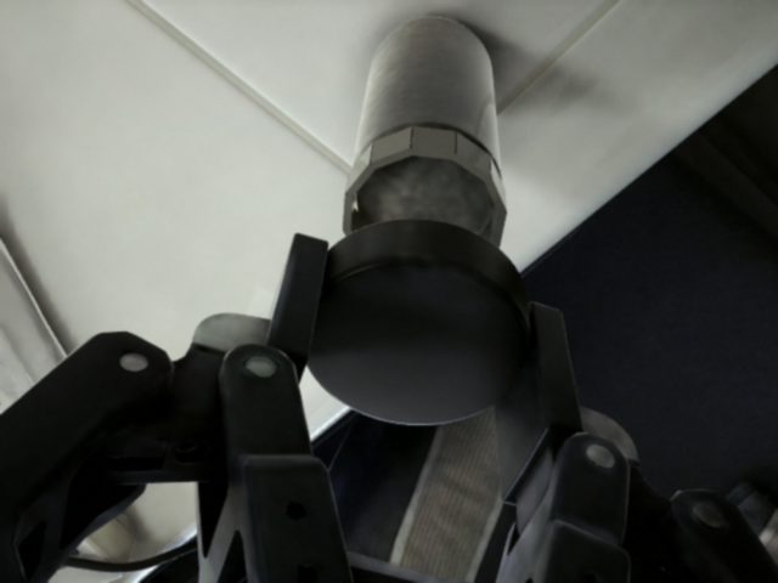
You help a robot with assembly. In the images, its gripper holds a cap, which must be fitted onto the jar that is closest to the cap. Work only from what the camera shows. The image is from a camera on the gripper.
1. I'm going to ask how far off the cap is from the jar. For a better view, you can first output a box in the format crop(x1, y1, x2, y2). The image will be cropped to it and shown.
crop(250, 60, 620, 430)
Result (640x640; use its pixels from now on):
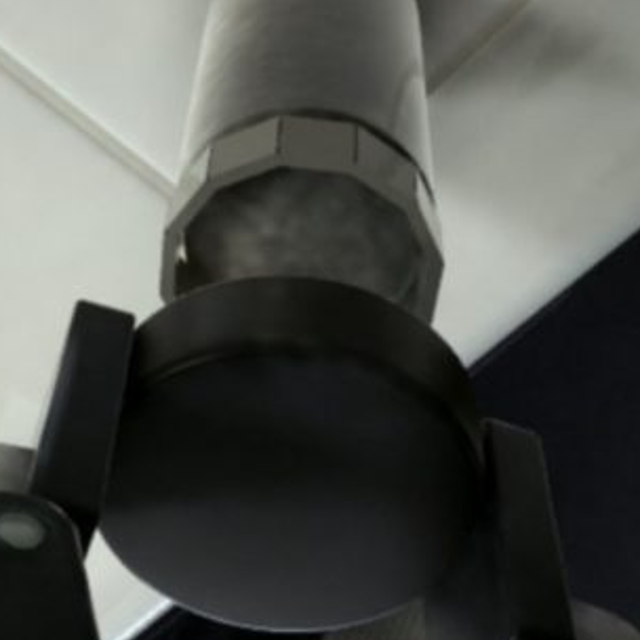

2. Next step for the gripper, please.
Tilt the cap's rear end 4.2° closer to the camera, pivoting on its leading end. Shift the cap 1.9 mm farther from the camera. Then push it straight on.
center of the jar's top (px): (299, 280)
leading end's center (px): (288, 427)
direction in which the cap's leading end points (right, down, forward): [0.08, -0.65, 0.75]
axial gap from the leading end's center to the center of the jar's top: 36.0 mm
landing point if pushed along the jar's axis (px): (296, 268)
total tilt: 4.4°
